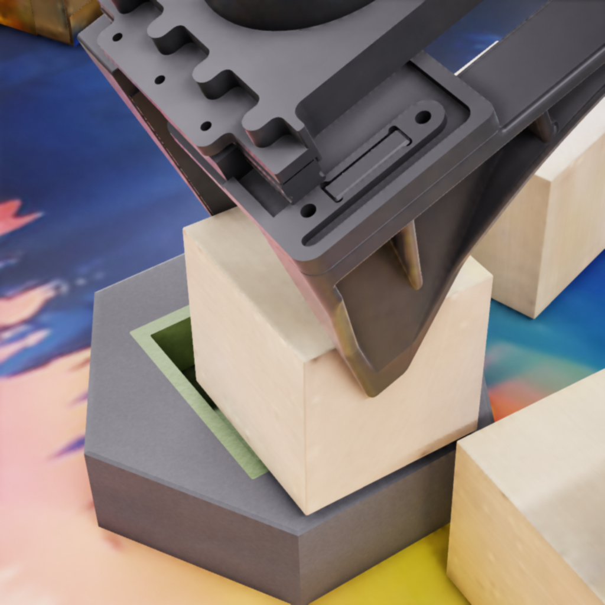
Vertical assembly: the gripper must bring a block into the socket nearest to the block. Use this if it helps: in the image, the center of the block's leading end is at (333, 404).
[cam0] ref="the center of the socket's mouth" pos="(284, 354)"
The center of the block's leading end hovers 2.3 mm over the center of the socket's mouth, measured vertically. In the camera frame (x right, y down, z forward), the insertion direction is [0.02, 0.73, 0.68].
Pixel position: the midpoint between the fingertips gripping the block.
(319, 307)

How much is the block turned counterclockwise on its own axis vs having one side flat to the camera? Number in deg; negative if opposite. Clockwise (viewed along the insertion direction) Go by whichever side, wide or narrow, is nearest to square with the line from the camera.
33

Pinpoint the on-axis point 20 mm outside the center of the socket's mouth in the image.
(281, 306)

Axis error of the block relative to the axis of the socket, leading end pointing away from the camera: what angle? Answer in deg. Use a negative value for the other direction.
-1

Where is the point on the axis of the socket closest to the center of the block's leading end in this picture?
(283, 349)

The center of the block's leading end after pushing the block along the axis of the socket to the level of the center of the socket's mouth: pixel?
(333, 410)

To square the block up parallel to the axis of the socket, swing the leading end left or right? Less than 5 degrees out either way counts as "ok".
ok

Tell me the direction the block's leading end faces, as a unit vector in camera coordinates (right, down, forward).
[0.01, 0.74, 0.67]

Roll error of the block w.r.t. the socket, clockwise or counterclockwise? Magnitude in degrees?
clockwise, 1 degree

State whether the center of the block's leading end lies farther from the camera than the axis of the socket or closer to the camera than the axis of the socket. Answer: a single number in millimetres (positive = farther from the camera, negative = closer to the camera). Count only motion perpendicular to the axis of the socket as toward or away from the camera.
-23.1

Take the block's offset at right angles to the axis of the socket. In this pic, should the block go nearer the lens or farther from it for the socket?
Farther

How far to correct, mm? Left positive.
14.1 mm

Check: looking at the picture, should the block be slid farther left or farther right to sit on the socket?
Farther left
